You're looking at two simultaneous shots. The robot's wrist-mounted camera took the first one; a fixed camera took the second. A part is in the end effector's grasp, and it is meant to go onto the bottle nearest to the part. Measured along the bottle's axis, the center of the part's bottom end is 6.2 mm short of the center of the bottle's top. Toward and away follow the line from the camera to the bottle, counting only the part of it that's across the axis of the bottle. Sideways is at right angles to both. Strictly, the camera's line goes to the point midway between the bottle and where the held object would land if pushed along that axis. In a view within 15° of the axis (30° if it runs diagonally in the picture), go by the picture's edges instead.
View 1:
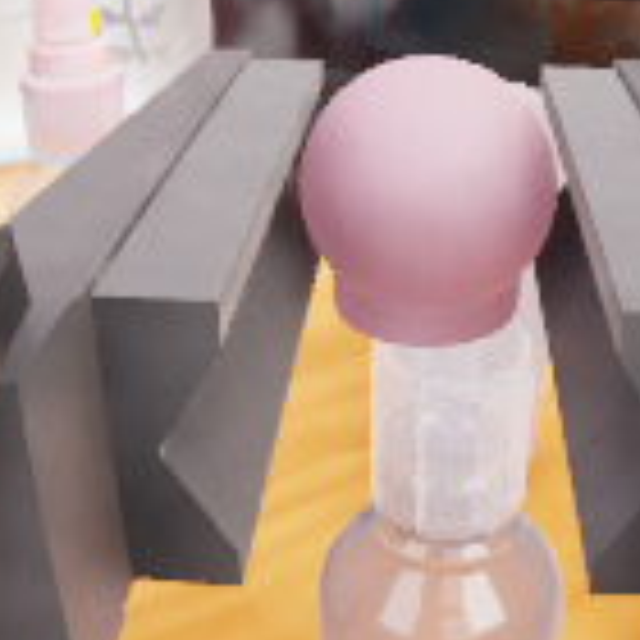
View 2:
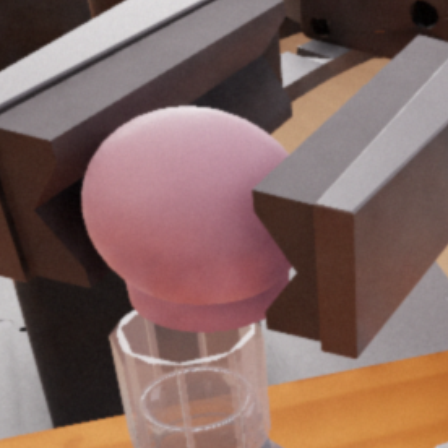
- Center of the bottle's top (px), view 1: [453, 342]
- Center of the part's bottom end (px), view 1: [425, 300]
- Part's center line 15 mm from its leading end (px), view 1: [429, 166]
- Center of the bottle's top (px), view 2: [188, 328]
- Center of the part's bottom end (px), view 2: [212, 291]
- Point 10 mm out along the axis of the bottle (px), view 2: [179, 267]
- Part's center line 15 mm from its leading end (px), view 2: [201, 194]
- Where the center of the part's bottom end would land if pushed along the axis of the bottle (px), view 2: [216, 327]
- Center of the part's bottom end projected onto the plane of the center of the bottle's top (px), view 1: [424, 349]

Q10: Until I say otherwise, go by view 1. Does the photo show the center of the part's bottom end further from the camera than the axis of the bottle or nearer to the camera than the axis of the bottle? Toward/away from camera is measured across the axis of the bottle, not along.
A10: Nearer

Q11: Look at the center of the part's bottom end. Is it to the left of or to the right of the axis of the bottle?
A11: Left

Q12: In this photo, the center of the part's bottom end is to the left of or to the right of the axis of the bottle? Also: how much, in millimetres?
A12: Left, 3 mm
